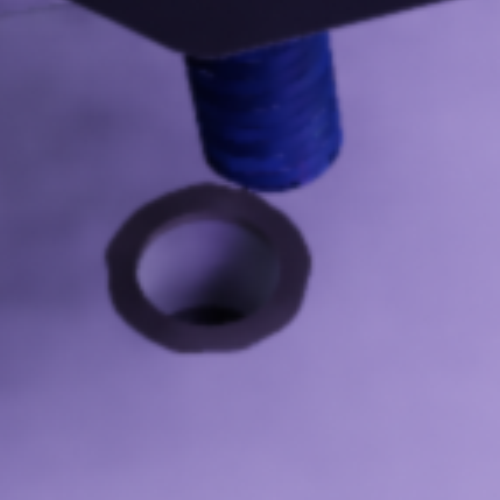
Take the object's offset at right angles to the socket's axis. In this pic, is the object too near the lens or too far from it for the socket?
Too far
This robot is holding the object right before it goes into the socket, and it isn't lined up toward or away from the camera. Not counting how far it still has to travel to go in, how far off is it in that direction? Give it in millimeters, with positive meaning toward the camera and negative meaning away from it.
-1 mm
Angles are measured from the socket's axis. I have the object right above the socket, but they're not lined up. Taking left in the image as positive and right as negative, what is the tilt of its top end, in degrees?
7.9°
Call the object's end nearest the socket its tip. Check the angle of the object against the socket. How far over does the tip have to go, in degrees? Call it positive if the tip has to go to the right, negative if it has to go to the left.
-7.9°
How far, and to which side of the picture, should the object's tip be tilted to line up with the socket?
7.9° to the left
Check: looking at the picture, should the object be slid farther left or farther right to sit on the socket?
Farther left
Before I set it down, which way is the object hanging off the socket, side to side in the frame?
Right
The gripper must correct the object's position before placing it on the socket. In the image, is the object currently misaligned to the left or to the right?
To the right
